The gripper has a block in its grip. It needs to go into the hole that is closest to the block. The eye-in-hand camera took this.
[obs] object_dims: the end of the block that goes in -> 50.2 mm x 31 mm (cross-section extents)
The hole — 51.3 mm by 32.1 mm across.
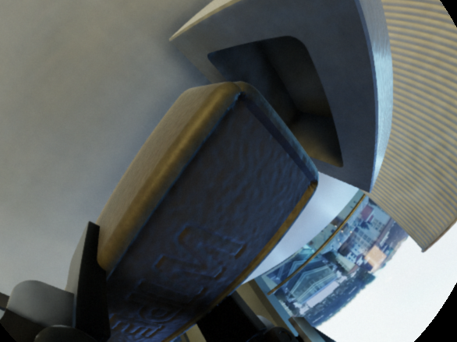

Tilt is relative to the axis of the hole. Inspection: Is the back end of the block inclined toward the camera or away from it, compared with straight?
The back end is inclined 2.9° away from the camera.

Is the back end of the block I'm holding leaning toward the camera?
No.

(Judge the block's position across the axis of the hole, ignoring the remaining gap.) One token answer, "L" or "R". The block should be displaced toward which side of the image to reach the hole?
R

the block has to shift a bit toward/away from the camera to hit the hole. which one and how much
toward, 6.6 mm

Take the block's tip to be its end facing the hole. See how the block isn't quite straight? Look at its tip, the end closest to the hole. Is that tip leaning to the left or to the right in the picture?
Right

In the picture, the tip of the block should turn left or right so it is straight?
left
